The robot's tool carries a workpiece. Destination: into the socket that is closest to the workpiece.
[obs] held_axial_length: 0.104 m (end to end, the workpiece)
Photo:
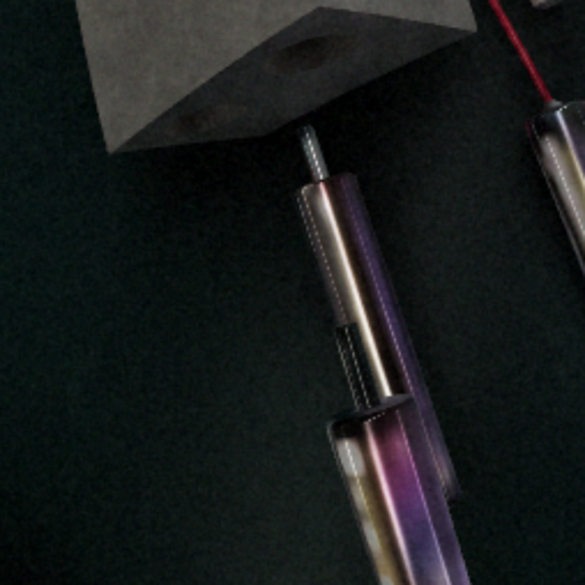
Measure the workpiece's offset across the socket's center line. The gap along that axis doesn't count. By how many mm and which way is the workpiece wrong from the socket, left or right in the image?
5.1 mm left
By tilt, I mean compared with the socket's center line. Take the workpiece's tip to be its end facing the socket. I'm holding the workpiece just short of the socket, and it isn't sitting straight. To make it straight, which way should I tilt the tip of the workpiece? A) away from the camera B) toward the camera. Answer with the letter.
B
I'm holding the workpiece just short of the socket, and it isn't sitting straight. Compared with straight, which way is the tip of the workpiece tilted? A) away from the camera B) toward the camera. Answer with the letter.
A
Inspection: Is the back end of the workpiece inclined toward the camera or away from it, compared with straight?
The back end is inclined 3.9° toward the camera.
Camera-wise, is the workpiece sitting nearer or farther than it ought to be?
nearer
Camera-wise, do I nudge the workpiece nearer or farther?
farther
